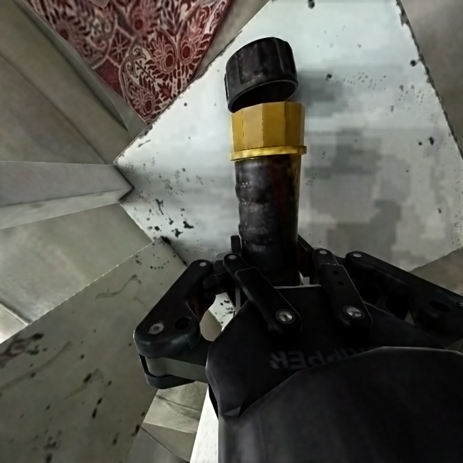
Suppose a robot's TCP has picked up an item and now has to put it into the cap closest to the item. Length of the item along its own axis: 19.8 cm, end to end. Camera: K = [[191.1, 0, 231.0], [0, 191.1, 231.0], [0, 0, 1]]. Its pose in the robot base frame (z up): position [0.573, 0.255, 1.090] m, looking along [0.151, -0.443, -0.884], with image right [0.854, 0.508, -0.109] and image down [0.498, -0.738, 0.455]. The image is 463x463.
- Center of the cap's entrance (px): (262, 99)
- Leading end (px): (266, 114)
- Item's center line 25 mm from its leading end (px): (267, 156)
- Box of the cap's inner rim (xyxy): [231, 81, 295, 113]
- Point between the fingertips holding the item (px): (263, 243)
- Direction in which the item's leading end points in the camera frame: [-0.08, -0.95, -0.30]
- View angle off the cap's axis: 71°
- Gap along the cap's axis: 17.3 mm
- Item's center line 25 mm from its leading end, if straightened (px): (272, 155)
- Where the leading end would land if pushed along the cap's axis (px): (261, 83)

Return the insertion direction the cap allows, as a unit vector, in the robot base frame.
[-0.69, 0.69, -0.21]

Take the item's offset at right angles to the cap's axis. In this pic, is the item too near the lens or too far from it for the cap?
Too near

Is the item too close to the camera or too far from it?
Too close

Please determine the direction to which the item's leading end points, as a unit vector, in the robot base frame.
[-0.58, 0.80, -0.16]

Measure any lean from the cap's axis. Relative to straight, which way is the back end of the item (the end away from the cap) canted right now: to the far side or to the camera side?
Far side

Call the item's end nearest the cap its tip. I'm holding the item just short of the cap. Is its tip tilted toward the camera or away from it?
Toward the camera.

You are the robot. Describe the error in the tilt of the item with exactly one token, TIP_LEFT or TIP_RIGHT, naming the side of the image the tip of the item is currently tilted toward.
TIP_RIGHT

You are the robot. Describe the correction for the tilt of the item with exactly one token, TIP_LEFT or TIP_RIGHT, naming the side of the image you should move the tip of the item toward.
TIP_LEFT
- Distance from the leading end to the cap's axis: 25.8 mm
